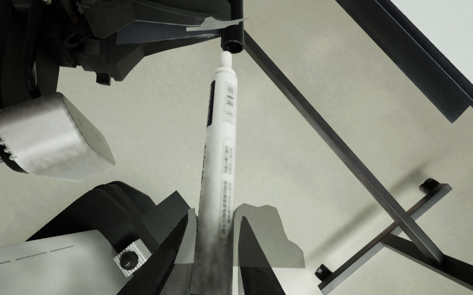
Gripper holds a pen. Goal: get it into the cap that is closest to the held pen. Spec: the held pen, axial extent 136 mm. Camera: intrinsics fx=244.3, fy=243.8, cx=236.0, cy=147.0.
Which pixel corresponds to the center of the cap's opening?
x=232, y=47

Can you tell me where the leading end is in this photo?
x=226, y=46

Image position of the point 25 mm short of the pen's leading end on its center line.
x=224, y=77

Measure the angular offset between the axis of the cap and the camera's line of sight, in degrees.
57

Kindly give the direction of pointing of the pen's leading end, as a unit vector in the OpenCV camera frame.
[0.02, -0.90, 0.44]

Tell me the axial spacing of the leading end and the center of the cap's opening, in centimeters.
0.23

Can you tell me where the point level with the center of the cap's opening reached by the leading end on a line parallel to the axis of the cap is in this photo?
x=226, y=43

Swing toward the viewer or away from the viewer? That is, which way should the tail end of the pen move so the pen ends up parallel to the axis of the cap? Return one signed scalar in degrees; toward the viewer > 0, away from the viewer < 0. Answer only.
-15

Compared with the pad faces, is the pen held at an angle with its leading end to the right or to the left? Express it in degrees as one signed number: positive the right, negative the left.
0

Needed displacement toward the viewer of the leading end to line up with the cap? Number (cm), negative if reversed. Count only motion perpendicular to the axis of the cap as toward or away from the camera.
-0.44

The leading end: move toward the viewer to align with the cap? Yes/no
no

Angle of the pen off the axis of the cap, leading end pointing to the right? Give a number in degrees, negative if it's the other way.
1

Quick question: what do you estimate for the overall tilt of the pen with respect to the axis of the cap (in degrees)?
15
